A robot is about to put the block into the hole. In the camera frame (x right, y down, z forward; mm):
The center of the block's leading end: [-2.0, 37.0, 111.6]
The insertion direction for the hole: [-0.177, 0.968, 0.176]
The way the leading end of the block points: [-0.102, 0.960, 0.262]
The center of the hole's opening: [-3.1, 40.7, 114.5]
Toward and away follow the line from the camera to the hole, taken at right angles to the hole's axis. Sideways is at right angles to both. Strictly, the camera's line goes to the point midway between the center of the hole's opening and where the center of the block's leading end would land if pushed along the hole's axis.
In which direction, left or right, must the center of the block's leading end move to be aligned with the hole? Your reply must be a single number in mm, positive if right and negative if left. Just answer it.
-1

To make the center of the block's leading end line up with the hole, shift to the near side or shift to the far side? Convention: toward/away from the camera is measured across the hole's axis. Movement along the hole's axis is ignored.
far side

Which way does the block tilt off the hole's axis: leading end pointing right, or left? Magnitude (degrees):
4 deg right

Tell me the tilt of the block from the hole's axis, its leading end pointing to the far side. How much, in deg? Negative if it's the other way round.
5
